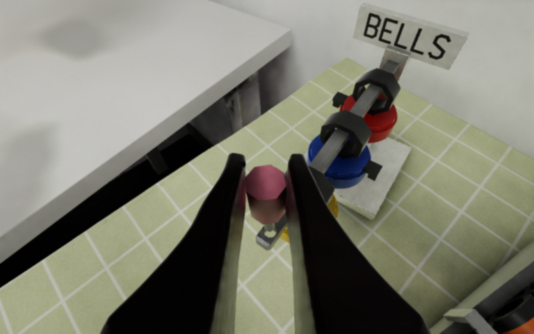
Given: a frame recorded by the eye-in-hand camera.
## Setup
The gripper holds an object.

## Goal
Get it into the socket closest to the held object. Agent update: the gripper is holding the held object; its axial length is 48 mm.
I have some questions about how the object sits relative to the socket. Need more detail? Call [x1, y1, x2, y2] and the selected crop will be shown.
[200, 180, 300, 280]
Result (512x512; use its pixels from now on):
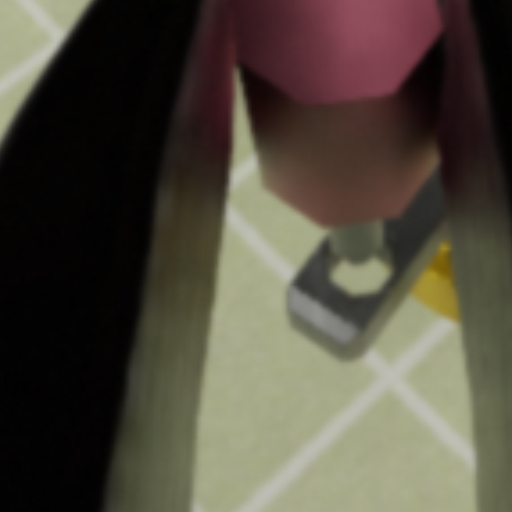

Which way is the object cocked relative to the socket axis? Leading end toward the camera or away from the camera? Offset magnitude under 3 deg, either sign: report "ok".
ok

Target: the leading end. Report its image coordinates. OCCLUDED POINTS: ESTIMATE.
x=357, y=256

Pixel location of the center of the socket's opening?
x=360, y=260

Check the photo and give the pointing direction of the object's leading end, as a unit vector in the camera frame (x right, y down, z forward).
[0.04, 0.55, 0.83]

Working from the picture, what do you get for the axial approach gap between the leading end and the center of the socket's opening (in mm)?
2

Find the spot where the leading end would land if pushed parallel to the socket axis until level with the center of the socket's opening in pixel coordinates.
x=358, y=265

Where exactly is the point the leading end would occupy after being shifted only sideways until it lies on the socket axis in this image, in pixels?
x=359, y=250

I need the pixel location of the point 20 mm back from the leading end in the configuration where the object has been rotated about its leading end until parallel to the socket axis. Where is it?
x=353, y=167
